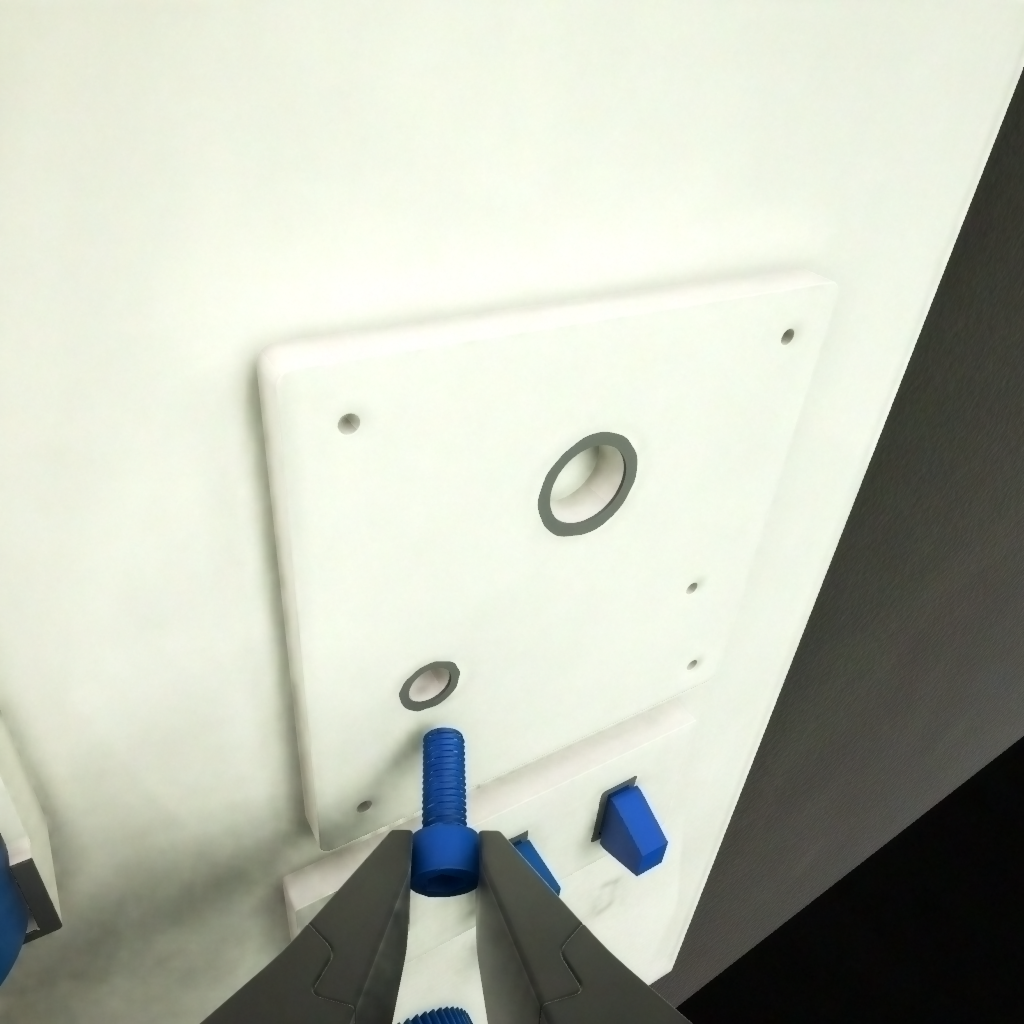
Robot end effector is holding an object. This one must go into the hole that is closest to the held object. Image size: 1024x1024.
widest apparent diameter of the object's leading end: 42 px
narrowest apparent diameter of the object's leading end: 22 px
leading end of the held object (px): (443, 738)
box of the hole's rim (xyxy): [409, 667, 451, 704]
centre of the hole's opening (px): (430, 686)
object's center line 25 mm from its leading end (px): (444, 866)
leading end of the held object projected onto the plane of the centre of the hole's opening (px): (431, 719)

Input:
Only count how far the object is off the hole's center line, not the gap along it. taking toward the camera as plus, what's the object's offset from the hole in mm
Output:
-9.4 mm

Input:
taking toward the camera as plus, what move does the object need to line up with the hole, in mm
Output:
+9.4 mm

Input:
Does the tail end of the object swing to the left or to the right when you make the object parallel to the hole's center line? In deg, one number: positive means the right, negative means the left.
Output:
28

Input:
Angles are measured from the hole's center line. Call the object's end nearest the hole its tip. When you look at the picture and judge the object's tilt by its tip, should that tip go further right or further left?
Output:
The tip should go further left.
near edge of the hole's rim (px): (422, 673)
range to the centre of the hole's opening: 16.2 cm
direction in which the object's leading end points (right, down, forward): [-0.07, -0.70, 0.71]
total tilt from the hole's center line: 28 deg
